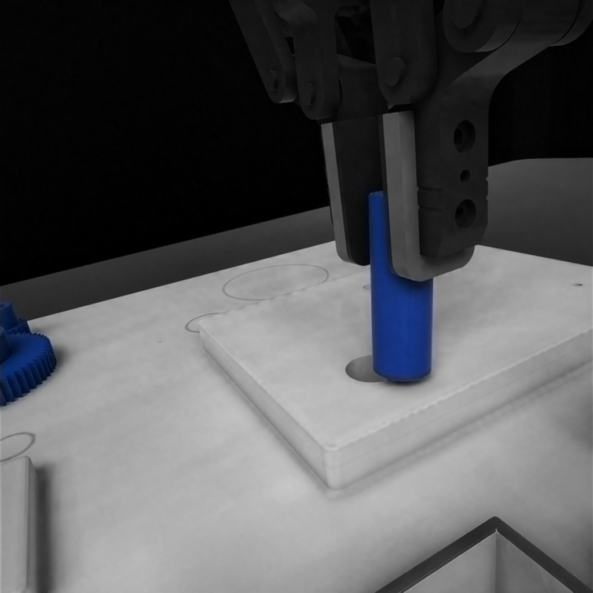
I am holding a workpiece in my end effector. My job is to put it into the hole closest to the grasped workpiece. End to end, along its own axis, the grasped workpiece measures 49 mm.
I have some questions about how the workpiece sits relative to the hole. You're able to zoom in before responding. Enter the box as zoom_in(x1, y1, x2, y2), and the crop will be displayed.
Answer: zoom_in(310, 250, 540, 480)
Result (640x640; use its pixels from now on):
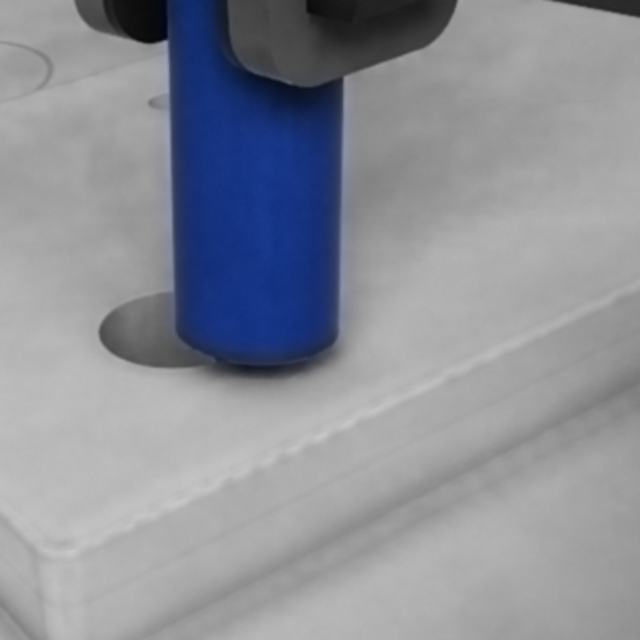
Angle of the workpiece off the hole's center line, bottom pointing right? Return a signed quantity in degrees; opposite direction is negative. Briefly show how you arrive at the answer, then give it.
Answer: Bottom at [256, 330]
20 mm back along its center line: [255, 142]
If it were straight, that would be at [244, 146]
The difference has a component of 11.5 px right
At about 10.61 px/mm, that's 11.5 / 10.61 = 1.1 mm
Its tail end leans asin(1.1 / 20) = 3° that way, so its bottom points left
Answer: -3
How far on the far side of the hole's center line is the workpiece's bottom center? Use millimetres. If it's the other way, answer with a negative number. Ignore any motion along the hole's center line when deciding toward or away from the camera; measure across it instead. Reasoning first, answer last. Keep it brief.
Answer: Bottom at [256, 330], hole at [177, 326]
Gap along the axis ≈ 2.9 mm
Pushed straight in, it lands at [257, 355]
Its miss has a component of 32.6 px to the near side
Scale that way ≈ 4.8 px/mm
Offset = 32.6 / 4.8 = 6.8 mm
Answer: -6.8
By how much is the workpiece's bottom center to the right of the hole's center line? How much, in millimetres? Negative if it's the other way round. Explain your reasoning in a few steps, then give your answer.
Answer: Bottom at [256, 330], hole at [177, 326]
Gap along the axis ≈ 2.9 mm
Pushed straight in, it lands at [257, 355]
Its miss has a component of 77.3 px right
Scale that way ≈ 9.7 px/mm
Offset = 77.3 / 9.7 = 8.0 mm
Answer: +8.0
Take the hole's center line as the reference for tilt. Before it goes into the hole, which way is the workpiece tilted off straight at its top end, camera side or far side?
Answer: Far side
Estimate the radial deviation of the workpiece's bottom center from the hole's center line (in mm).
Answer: 10.5 mm
